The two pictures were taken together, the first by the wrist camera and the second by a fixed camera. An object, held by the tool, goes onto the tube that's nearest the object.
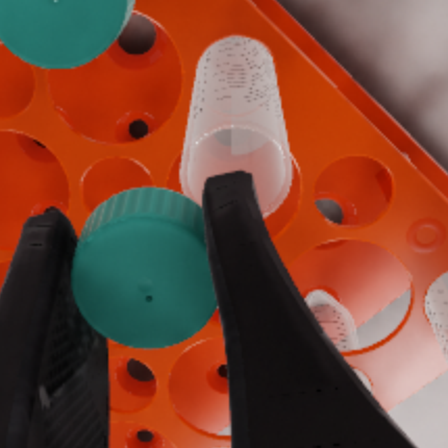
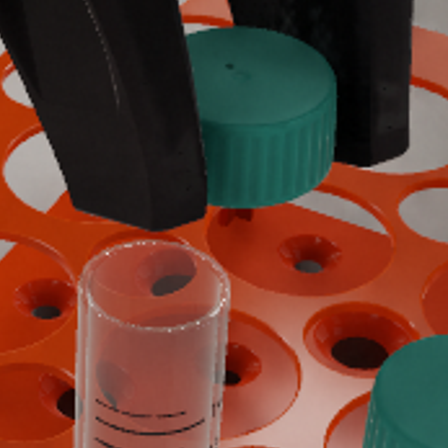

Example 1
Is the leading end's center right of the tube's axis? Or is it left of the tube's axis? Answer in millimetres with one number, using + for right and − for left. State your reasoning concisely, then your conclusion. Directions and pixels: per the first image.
Leading end at (150, 254), tube at (235, 174)
Gap along the axis ≈ 9.4 mm
Pushed straight on, it lands at (154, 230)
Its miss has a component of 74.2 px left
Scale that way ≈ 6.55 px/mm
Offset = 74.2 / 6.55 = 11.3 mm
Answer: -11.3
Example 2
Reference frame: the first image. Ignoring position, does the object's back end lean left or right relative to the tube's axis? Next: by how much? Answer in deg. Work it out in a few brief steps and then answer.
Leading end at (150, 254)
10 mm back along its center line: (145, 284)
If it were straight, that would be at (144, 283)
The difference has a component of 1.2 px right
At about 7.25 px/mm, that's 1.2 / 7.25 = 0.2 mm
Its back end leans asin(0.2 / 10) = 1° that way, so its leading end points left
Answer: Right, 1°
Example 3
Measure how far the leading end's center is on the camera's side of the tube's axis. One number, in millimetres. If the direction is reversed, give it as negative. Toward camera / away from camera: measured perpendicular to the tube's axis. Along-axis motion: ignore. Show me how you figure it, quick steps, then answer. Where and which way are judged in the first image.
The first image: leading end at (150, 254), tube at (235, 174)
The second image: leading end at (236, 153), tube at (154, 285)
Let g be the gap along the axis, d the offset away from the first image's camera, and s the offset to the right in the first image
s ≈ -11.3 mm
In the first image it looks 11.3 mm out along the axis: 0.32 g + 0.94 d + 0.12 s = 11.3
In the second image it looks 15.4 mm out along the axis: 0.78 g + 0.61 d - 0.16 s = 15.4
Solving: g = 9.4 mm, d = 10.3 mm
Answer: -10.3
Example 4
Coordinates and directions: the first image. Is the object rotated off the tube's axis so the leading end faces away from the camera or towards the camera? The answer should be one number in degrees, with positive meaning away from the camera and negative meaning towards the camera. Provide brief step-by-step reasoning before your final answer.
If it were straight, the object would be seen about 24° from end-on
It's seen about 25° from end-on
Its back end leans 25 - 24 = 1° away from the camera, so its leading end points towards the camera
Answer: -1
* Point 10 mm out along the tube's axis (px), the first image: (235, 197)
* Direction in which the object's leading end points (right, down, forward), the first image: [0.16, -0.44, 0.88]
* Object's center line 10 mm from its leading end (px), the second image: (240, 78)
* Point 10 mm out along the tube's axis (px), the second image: (158, 213)
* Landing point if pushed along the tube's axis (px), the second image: (231, 219)
